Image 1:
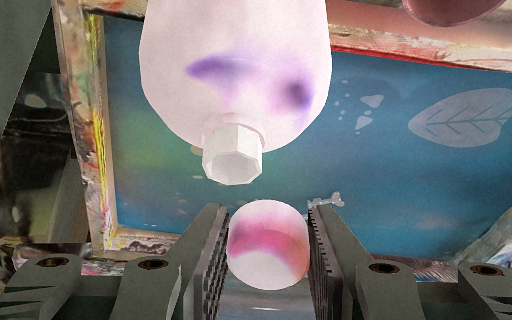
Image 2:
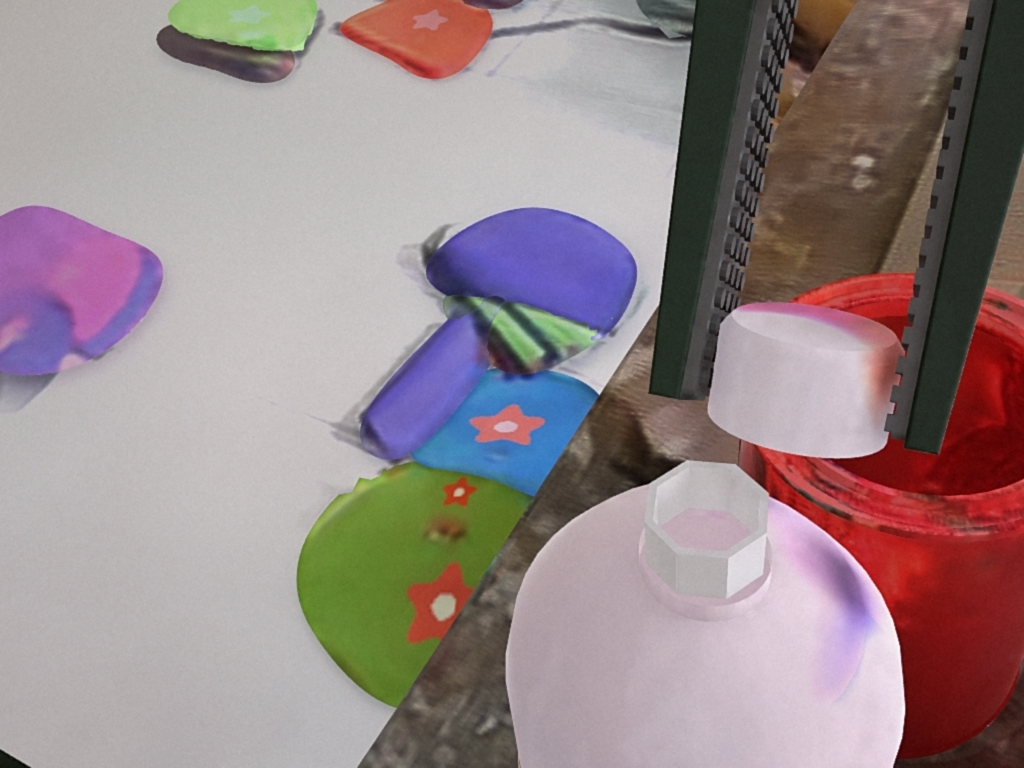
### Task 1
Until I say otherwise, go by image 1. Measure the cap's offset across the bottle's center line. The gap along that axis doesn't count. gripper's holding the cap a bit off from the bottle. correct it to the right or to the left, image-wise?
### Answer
to the left

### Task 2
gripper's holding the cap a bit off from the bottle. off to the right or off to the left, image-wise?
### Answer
to the right

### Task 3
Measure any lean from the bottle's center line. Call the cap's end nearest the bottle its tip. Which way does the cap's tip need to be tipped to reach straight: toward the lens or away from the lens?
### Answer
Toward the lens, by 27°.

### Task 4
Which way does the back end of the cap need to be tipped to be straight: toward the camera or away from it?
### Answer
The back end needs to be tipped away from the camera.
